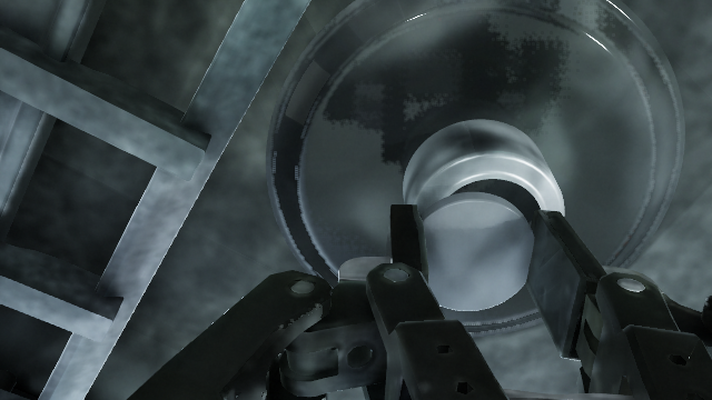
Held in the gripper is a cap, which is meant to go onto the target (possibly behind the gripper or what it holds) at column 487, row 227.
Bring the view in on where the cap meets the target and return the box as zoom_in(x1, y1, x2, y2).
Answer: zoom_in(330, 70, 580, 320)
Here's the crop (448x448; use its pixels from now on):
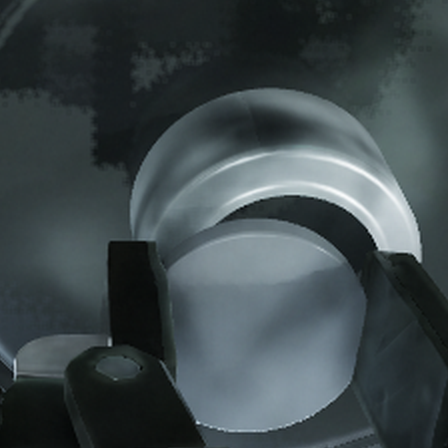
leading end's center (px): (248, 319)
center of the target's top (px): (282, 282)
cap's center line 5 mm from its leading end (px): (253, 335)
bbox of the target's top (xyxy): [180, 190, 386, 365]
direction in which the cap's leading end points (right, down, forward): [0.02, -0.42, 0.91]
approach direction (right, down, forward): [0.03, -0.47, 0.88]
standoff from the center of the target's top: 7.7 mm
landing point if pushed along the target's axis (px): (241, 293)
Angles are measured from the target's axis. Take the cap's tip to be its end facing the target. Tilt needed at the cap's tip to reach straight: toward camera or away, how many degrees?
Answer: Toward, 3.1°
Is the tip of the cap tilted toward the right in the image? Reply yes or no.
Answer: no
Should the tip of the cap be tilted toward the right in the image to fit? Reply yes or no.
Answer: yes
